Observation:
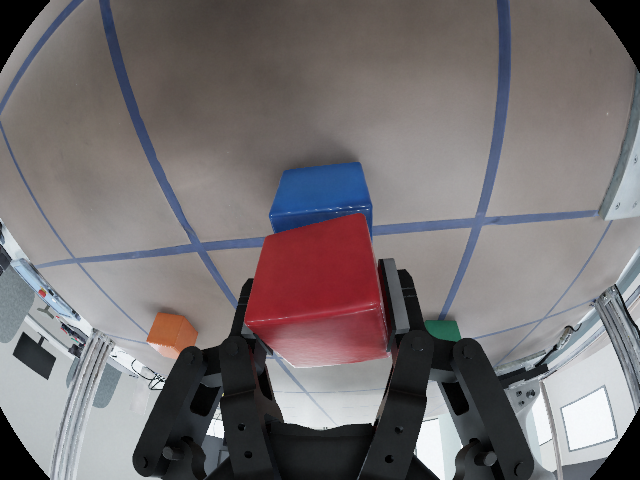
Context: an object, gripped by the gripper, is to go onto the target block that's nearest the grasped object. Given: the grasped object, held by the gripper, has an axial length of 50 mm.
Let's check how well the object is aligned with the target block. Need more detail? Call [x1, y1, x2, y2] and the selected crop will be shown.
[240, 140, 490, 390]
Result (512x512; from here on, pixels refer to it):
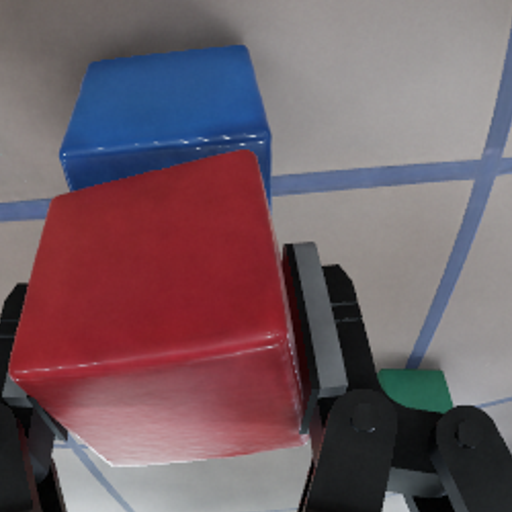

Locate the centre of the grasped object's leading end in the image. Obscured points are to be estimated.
(177, 240)

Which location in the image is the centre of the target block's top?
(174, 222)

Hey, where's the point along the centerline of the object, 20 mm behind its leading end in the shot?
(177, 303)

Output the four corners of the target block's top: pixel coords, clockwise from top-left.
(55, 154), (271, 133), (270, 277), (102, 289)

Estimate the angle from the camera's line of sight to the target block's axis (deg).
44

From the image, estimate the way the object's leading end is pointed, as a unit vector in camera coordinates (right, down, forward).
[0.02, -0.66, 0.75]

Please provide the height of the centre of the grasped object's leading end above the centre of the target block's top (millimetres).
2

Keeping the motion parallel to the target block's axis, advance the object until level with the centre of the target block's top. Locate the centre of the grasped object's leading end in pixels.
(177, 234)

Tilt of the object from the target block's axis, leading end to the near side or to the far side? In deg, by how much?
0°

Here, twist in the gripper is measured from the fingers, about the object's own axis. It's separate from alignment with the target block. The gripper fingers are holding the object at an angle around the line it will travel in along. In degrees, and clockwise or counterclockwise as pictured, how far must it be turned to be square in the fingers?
11 degrees, clockwise

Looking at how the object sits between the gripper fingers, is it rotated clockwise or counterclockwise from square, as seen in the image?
Counterclockwise

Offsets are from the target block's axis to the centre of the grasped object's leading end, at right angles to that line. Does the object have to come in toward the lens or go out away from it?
in

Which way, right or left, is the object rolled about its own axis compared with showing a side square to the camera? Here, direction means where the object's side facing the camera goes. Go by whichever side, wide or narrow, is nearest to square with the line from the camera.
left

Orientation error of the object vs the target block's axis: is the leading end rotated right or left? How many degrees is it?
0°

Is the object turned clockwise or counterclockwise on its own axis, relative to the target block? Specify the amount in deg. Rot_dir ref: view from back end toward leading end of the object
10° counterclockwise

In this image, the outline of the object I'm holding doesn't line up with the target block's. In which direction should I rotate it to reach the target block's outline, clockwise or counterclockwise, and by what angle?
Clockwise, 10°.

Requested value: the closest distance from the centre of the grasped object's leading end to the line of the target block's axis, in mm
4
